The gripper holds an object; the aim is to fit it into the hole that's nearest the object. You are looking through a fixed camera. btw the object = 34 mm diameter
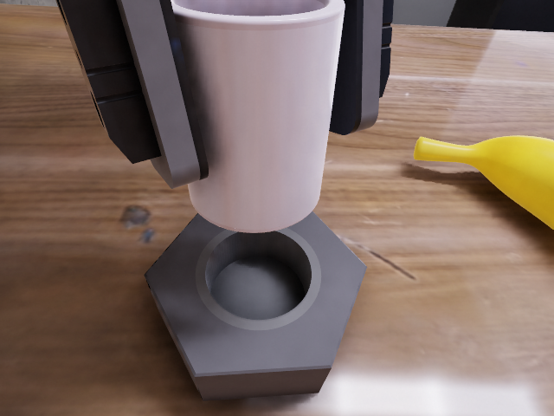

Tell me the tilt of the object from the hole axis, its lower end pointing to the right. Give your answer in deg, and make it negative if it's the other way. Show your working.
Lower end at [255, 188]
30 mm back along its center line: [253, 73]
If it were straight, that would be at [257, 80]
The difference has a component of 4.9 px to the left
At about 4.92 px/mm, that's 4.9 / 4.92 = 1.0 mm
Its top leans asin(1.0 / 30) = 2° that way, so its lower end points to the right
Final answer: 2

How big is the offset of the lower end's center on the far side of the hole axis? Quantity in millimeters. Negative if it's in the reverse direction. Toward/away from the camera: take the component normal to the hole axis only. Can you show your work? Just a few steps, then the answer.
Lower end at [255, 188], hole at [259, 269]
Gap along the axis ≈ 34.8 mm
Pushed straight in, it lands at [254, 262]
Its miss has a component of 6.9 px further from the camera
Scale that way ≈ 2.55 px/mm
Offset = 6.9 / 2.55 = 2.7 mm
Final answer: 2.7

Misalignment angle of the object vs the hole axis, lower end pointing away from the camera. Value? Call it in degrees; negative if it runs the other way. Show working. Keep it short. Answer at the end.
Lower end at [255, 188]
30 mm back along its center line: [253, 73]
If it were straight, that would be at [257, 80]
The difference has a component of 8.0 px further from the camera
At about 2.38 px/mm, that's 8.0 / 2.38 = 3.4 mm
Its top leans asin(3.4 / 30) = 7° that way, so its lower end points nearer to the camera
Final answer: -7

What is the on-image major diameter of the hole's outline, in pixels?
106 px

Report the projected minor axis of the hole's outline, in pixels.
91 px

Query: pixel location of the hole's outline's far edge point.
[260, 228]

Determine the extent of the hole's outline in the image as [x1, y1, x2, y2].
[205, 228, 311, 320]

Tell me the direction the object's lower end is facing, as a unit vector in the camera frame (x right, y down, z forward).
[-0.02, 0.76, 0.65]
